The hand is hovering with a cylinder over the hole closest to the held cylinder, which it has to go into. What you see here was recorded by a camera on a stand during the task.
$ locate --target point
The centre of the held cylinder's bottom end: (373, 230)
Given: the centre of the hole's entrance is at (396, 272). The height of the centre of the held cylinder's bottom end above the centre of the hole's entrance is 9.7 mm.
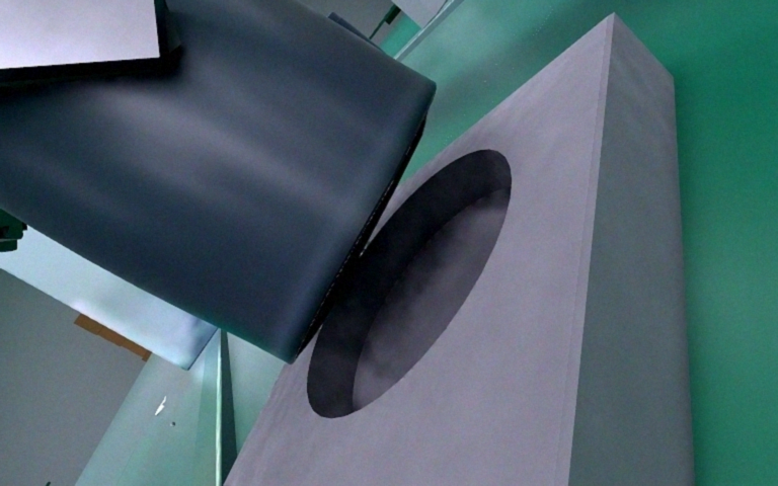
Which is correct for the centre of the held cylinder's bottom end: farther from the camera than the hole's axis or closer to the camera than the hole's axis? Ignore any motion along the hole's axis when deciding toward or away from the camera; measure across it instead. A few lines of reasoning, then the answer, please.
Leading end at (373, 230), hole at (396, 272)
Gap along the axis ≈ 9.7 mm
Pushed straight in, it lands at (406, 253)
Its miss has a component of 3.0 px farther from the camera
Scale that way ≈ 1.42 px/mm
Offset = 3.0 / 1.42 = 2.1 mm
Answer: farther
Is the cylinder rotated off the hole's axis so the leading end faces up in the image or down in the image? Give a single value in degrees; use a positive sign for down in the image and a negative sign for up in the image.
-7
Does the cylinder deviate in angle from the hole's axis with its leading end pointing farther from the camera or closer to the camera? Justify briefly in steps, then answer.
If it were straight, the cylinder would be seen about 76° from end-on
It's seen about 91° from end-on
Its back end leans 91 - 76 = 15° farther from the camera, so its leading end points closer to the camera
Answer: closer
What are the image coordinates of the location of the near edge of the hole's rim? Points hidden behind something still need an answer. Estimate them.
(453, 318)
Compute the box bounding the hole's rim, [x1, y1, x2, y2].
[307, 149, 511, 418]
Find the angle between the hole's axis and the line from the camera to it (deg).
71
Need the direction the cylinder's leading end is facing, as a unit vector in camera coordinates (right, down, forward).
[0.88, 0.48, 0.03]
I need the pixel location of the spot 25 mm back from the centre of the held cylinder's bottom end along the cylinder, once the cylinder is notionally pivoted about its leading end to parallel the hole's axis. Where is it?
(282, 163)
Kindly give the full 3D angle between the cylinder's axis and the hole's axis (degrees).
17
